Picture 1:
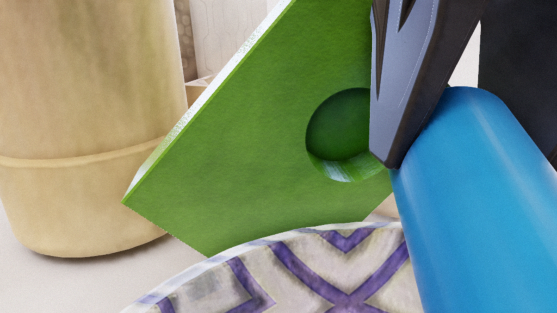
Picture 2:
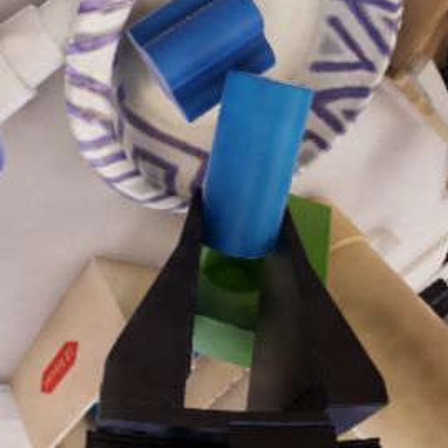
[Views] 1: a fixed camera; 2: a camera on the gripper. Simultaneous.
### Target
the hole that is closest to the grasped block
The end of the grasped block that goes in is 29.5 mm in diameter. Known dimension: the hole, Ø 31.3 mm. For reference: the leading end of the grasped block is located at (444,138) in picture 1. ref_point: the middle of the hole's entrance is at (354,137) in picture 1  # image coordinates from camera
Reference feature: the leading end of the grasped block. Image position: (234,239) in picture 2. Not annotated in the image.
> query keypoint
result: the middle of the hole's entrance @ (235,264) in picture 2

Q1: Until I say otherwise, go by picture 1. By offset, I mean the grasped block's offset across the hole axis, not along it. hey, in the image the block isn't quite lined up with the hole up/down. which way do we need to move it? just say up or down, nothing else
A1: down
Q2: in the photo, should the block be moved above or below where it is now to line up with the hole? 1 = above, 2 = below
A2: 2
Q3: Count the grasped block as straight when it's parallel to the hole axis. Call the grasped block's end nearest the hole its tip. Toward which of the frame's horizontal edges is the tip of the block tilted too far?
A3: Toward the top edge
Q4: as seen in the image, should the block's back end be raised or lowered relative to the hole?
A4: it should be raised.
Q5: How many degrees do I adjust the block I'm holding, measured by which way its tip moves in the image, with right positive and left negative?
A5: -9.4°
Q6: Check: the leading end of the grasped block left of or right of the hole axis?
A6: right
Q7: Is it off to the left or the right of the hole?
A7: right
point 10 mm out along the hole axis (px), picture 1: (364,148)
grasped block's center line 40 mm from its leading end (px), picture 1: (513,288)
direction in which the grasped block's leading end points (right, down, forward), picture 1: [0.05, -0.64, 0.76]
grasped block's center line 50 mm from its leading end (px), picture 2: (265,104)
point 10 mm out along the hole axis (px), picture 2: (241,249)
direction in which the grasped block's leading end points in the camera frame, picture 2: [-0.22, 0.94, 0.26]
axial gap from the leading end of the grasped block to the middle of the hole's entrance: 28.2 mm
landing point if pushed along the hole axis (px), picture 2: (219,287)
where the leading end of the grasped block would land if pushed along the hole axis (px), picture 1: (397,109)
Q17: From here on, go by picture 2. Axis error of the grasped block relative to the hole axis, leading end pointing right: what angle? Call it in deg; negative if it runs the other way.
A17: 5.5
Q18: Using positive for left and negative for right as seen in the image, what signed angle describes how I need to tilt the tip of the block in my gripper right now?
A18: 5.5°
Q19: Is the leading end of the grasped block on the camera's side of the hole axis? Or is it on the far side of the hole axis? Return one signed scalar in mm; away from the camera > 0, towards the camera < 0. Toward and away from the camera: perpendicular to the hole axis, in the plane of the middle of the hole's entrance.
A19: -15.2
